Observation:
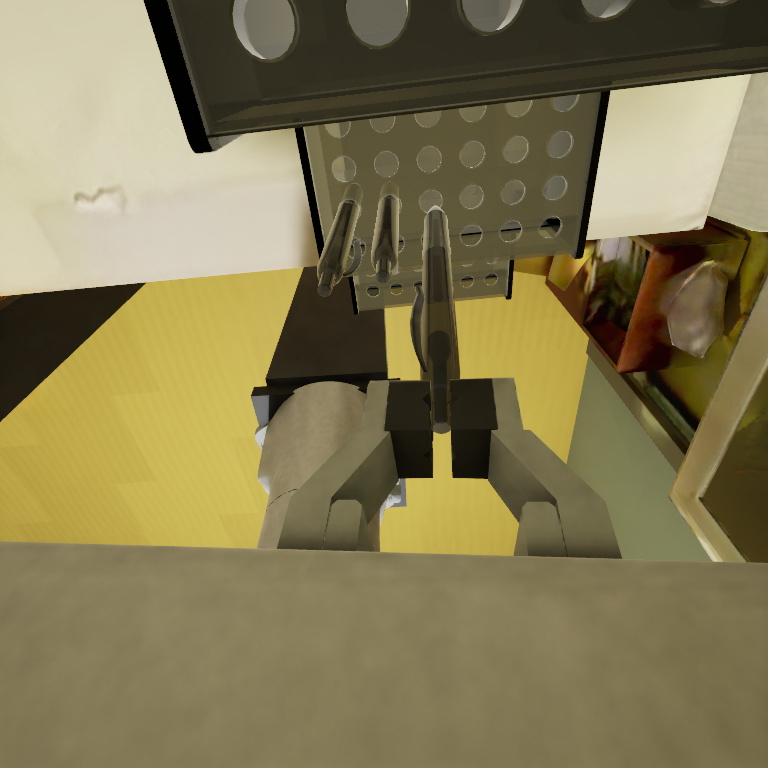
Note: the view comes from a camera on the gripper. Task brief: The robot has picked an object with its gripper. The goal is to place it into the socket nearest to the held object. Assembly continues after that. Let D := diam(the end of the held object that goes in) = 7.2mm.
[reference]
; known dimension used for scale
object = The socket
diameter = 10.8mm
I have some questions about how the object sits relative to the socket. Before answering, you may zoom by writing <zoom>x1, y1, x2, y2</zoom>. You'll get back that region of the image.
<zoom>380, 150, 480, 250</zoom>
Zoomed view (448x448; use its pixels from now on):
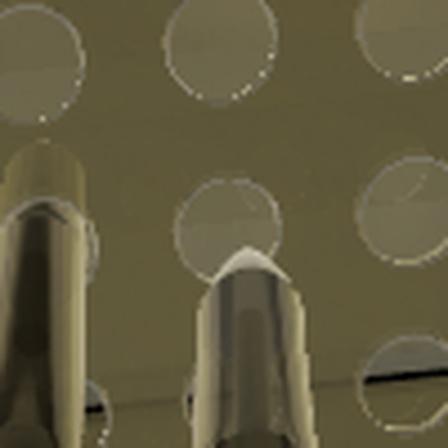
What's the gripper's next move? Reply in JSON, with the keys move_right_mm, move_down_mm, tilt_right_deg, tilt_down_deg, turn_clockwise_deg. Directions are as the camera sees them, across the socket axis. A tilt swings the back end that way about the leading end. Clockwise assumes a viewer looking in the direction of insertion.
{"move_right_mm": -0.2, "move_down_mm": 0.8, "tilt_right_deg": 6, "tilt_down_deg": -5, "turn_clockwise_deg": 0}
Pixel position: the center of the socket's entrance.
(228, 233)
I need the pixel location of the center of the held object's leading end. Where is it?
(248, 263)
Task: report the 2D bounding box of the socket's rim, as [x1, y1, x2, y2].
[179, 181, 278, 284]
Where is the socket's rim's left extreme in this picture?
(179, 234)
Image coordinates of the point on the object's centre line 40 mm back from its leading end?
(252, 418)
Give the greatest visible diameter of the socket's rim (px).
105 px
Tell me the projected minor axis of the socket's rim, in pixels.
96 px
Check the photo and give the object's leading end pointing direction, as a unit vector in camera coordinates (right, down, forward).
[0.08, -0.64, 0.76]
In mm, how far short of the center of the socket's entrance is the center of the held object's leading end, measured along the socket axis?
Unclear from nearly end-on: about 13 to 39 mm. A look from the side would settle it.
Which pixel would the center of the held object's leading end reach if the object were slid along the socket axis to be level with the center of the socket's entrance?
(231, 225)
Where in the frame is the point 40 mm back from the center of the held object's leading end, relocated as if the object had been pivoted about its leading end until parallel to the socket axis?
(300, 379)
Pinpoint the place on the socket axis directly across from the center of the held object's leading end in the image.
(245, 272)
